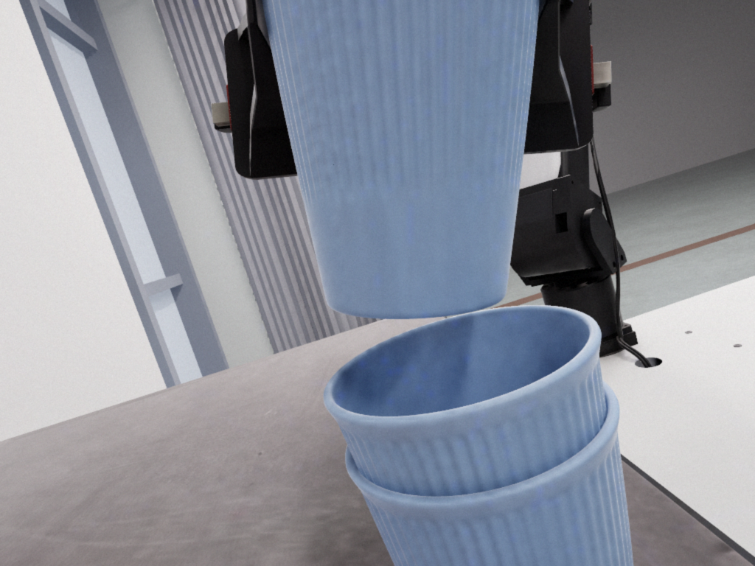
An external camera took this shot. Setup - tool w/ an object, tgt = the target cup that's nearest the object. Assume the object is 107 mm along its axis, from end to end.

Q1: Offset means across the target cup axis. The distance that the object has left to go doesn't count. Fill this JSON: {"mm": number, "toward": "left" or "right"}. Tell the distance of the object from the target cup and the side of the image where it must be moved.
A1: {"mm": 6.5, "toward": "right"}

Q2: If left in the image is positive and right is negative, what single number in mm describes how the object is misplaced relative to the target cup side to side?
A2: +6.5 mm

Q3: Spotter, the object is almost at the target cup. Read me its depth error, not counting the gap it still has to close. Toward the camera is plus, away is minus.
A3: -8.3 mm

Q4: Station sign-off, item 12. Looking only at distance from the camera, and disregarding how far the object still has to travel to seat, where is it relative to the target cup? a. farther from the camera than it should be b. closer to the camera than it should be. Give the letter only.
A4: a

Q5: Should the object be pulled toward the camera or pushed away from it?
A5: pulled

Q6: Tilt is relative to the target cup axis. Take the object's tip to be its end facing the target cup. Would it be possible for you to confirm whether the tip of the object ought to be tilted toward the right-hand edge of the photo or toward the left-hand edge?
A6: It ought to be tilted toward the right-hand edge.

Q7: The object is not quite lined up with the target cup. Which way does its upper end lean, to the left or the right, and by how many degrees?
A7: To the right, 13.1°
